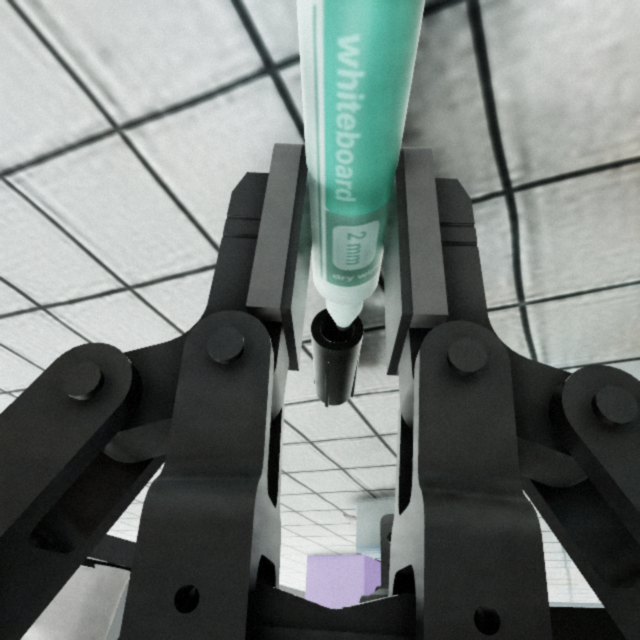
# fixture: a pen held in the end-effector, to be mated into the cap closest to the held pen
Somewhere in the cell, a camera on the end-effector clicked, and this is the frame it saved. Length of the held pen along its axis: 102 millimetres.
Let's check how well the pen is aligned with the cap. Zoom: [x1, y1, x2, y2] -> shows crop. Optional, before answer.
[280, 240, 410, 370]
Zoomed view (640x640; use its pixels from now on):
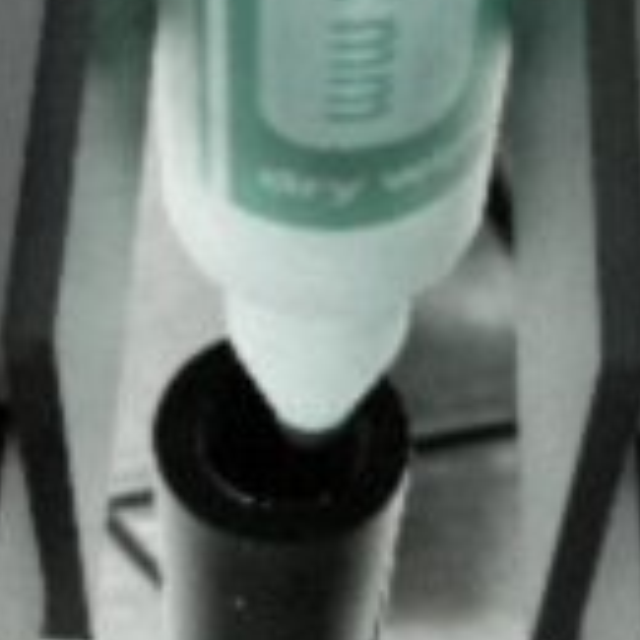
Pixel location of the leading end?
x=311, y=417
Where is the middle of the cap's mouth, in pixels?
x=282, y=431
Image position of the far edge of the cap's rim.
x=287, y=362
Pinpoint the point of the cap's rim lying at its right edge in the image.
x=366, y=437
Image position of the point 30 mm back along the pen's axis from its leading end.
x=325, y=151
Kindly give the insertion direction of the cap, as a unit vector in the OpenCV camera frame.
[0.00, 0.55, 0.83]
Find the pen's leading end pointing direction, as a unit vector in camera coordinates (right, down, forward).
[0.02, 0.44, 0.90]
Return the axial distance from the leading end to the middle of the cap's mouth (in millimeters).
2.2 mm
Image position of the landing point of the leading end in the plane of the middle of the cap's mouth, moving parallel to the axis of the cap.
x=309, y=437
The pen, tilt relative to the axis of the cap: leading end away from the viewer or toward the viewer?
away
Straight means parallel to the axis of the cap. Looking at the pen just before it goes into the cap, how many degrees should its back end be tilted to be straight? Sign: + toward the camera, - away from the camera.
-7°
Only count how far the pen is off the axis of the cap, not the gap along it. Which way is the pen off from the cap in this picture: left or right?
right
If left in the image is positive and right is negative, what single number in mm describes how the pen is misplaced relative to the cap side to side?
-1.7 mm
